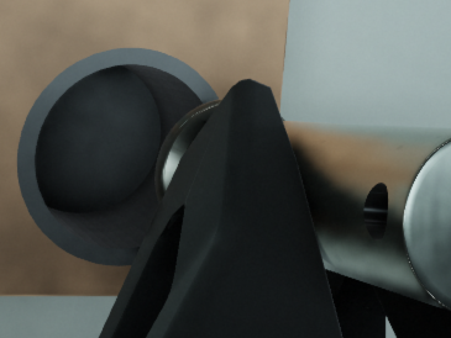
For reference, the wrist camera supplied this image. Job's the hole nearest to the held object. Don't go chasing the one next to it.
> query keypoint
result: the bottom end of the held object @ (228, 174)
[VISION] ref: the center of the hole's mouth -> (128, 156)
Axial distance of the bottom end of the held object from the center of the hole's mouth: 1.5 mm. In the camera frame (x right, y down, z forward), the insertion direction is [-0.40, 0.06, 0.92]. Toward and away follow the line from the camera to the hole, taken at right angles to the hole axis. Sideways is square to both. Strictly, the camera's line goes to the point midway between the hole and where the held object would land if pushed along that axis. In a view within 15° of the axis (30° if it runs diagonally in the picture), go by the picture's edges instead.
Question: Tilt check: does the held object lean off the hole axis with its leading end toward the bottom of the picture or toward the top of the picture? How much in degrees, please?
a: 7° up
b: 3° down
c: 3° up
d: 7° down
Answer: b
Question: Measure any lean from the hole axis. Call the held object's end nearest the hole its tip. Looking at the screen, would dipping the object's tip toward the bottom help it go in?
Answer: No
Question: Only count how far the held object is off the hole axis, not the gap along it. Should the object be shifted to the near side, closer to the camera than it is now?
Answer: Yes
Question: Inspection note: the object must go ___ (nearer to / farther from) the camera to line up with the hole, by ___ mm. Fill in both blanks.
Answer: Nearer to, 11.8 mm
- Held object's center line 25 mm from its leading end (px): (302, 188)
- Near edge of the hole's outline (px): (44, 119)
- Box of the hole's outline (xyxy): [35, 64, 216, 248]
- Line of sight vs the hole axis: 14°
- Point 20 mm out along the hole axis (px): (171, 177)
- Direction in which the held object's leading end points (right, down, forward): [-0.40, 0.12, 0.91]
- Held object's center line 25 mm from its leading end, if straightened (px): (301, 205)
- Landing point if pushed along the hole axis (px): (224, 173)
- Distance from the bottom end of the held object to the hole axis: 12.1 mm
